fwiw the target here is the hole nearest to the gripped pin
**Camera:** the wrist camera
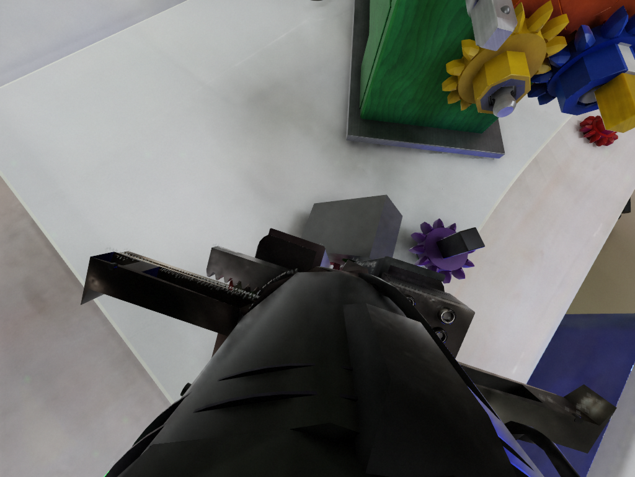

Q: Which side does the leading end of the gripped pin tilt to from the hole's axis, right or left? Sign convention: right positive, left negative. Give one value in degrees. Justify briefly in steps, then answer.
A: Leading end at [336, 264]
10 mm back along its center line: [332, 277]
If it were straight, that would be at [332, 277]
The difference has a component of 0.2 px right
At about 1.38 px/mm, that's 0.2 / 1.38 = 0.1 mm
Its tail end leans asin(0.1 / 10) = 1° that way, so its leading end points left
Answer: -1
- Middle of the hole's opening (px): [351, 262]
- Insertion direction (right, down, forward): [0.33, -0.90, 0.29]
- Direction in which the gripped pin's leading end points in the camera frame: [0.31, -0.92, 0.24]
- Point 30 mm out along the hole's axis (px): [338, 306]
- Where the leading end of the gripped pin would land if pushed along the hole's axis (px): [336, 262]
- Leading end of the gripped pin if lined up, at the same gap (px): [350, 264]
